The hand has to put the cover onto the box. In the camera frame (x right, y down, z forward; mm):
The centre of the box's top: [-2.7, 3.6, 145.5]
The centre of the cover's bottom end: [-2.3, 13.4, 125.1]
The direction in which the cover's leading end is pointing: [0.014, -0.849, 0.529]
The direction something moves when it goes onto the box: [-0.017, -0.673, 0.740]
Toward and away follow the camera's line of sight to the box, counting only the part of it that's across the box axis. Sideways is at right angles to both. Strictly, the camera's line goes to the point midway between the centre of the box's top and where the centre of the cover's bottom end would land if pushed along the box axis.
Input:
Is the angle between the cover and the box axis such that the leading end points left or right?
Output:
right

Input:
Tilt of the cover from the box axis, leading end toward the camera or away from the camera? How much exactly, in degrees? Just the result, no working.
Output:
toward, 16°

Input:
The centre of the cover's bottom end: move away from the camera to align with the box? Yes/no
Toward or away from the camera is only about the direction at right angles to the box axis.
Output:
yes
